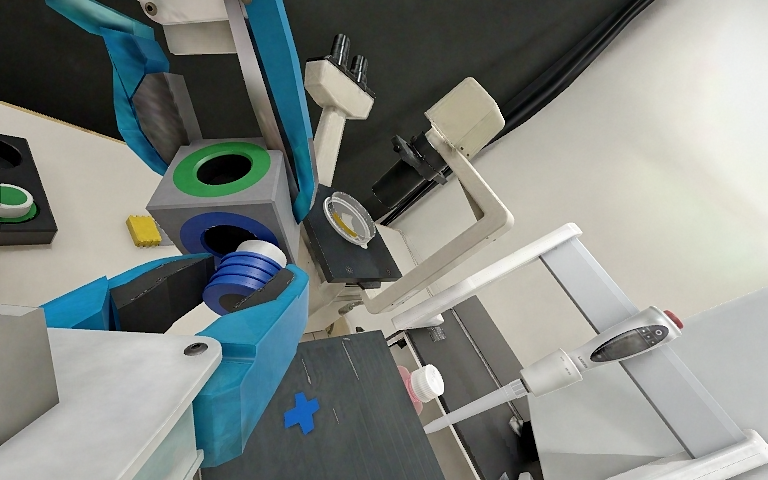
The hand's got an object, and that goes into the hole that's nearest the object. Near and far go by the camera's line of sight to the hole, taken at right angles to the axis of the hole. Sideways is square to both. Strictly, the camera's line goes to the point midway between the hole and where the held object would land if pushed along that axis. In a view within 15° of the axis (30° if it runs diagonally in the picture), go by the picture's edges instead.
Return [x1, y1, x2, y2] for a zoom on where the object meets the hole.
[180, 160, 380, 360]
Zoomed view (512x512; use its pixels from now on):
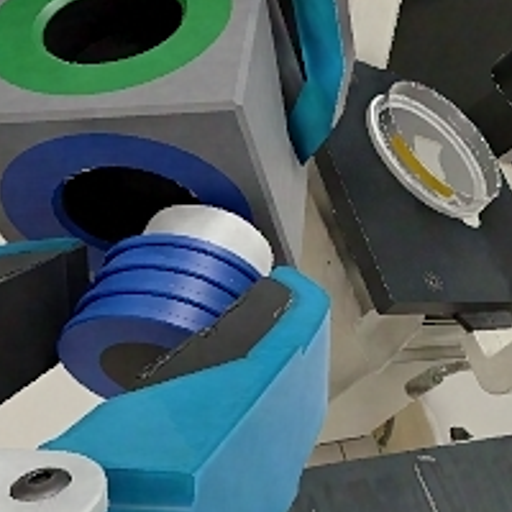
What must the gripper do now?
Swing the object's rear end 11 degrees to the right, pivoting on its leading end. Move the object 20 mm to the left and 2 mm nearer to the camera. Then guide it straight in.
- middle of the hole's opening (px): (132, 215)
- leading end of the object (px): (211, 245)
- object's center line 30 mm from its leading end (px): (169, 339)
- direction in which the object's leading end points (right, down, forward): [0.04, -0.70, 0.71]
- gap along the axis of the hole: 4 mm
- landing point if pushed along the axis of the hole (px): (213, 233)
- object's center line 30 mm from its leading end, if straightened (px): (194, 345)
